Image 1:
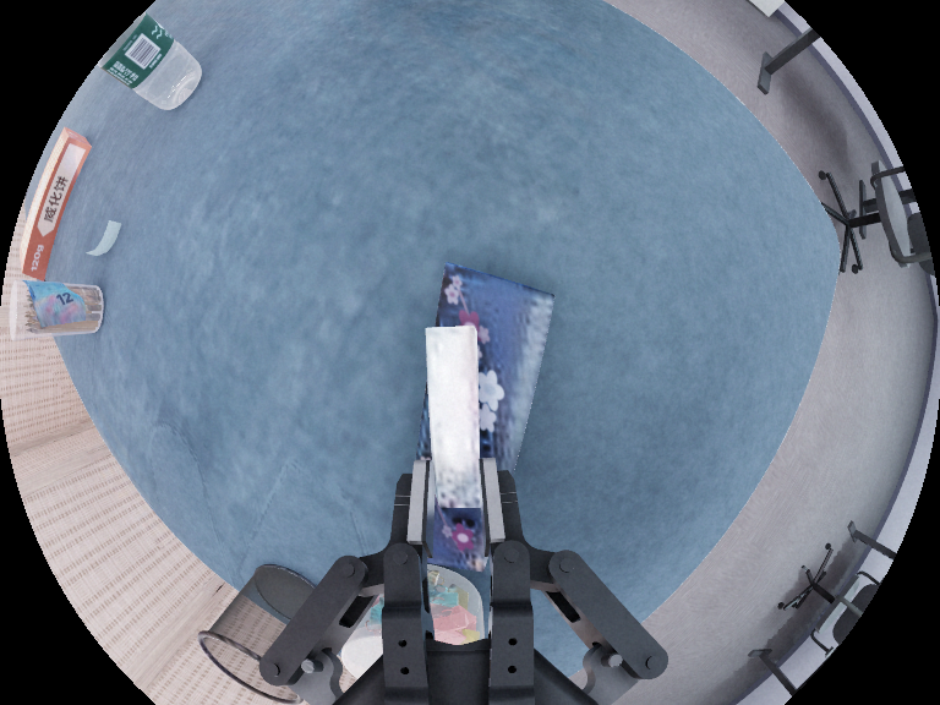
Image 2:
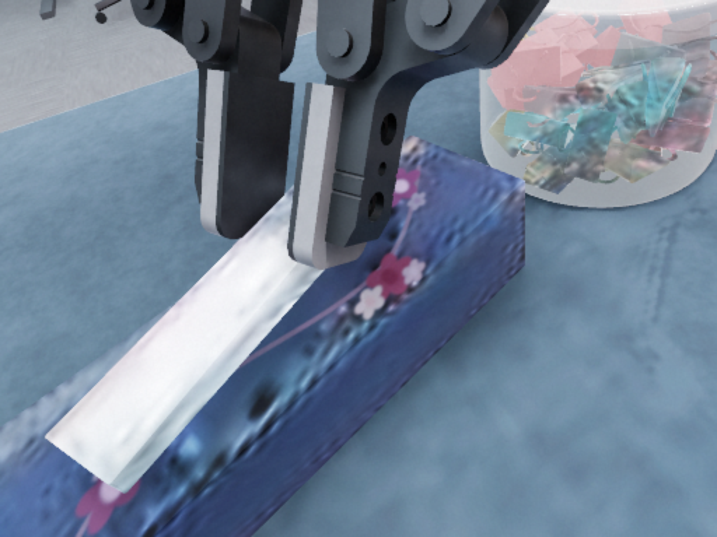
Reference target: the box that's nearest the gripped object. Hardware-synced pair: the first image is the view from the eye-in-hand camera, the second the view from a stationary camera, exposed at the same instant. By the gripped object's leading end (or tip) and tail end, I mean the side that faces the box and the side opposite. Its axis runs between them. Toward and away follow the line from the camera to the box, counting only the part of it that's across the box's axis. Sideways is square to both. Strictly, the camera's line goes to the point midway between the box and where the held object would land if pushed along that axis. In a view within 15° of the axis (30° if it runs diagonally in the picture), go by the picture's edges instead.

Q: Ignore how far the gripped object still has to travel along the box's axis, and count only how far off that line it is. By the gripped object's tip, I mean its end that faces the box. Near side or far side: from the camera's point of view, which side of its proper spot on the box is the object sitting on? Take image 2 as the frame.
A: Near side
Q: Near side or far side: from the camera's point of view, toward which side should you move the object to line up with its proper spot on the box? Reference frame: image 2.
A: Far side
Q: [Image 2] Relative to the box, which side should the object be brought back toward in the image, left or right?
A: Right
